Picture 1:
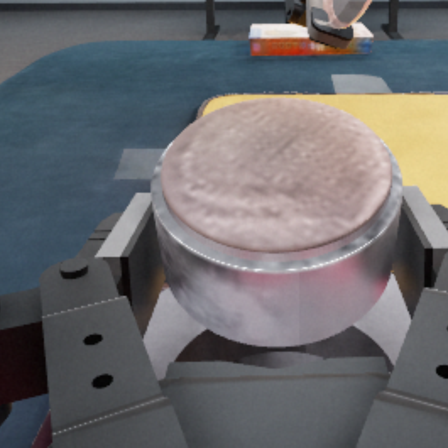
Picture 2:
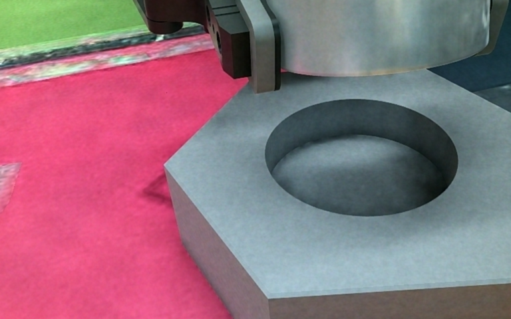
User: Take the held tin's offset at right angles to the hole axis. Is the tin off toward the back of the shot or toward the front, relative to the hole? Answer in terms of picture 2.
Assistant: Toward the front

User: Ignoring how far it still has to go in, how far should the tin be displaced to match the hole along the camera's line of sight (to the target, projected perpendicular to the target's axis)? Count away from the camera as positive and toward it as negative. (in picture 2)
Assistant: +4 mm

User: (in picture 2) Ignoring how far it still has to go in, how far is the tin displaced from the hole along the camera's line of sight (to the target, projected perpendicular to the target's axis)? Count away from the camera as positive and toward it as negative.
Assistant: -4 mm

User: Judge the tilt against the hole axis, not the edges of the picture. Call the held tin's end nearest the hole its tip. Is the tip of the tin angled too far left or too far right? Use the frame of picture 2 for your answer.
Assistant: Too far right

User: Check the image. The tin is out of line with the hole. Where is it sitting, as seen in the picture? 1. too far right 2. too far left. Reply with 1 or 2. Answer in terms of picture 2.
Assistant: 1

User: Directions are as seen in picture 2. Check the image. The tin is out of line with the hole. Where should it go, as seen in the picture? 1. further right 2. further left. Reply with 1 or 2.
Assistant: 2

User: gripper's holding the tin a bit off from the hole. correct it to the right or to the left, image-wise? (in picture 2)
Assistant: to the left

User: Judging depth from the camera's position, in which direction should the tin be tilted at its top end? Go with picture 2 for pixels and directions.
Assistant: Toward the camera's position

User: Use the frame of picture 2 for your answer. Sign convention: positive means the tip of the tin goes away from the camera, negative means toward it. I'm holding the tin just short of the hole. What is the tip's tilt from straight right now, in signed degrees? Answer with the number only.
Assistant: -15
